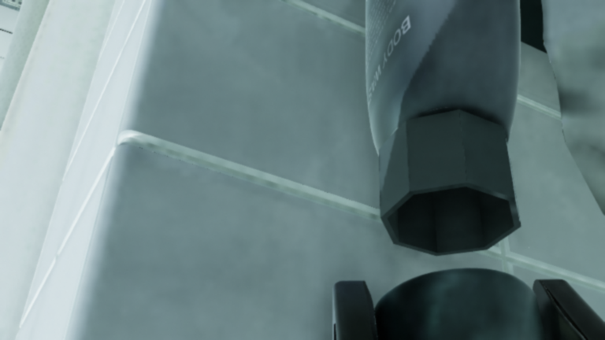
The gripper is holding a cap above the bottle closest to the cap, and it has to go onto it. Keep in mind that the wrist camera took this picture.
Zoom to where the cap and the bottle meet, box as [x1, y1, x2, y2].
[330, 90, 580, 340]
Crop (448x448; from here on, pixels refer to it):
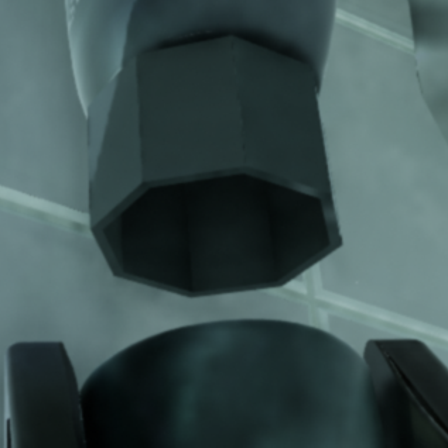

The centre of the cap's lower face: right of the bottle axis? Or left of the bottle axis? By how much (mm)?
1 mm left

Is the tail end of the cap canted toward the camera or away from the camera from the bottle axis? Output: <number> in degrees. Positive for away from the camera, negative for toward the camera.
0

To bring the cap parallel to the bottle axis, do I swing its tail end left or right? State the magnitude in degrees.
3° left

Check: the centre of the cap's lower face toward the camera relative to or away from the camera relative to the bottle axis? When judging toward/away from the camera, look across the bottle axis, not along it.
Away

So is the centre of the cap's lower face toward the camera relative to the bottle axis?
No

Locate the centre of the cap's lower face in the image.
(219, 381)

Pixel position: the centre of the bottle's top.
(218, 237)

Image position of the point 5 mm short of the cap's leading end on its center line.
(225, 419)

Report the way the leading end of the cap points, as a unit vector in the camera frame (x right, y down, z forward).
[-0.01, -0.81, 0.59]

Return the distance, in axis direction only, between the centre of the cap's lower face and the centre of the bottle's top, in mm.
15

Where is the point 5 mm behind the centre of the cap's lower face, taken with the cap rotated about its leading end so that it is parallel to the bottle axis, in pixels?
(222, 419)

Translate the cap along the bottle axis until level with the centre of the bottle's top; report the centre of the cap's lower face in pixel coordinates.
(210, 278)

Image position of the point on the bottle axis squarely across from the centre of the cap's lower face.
(228, 344)
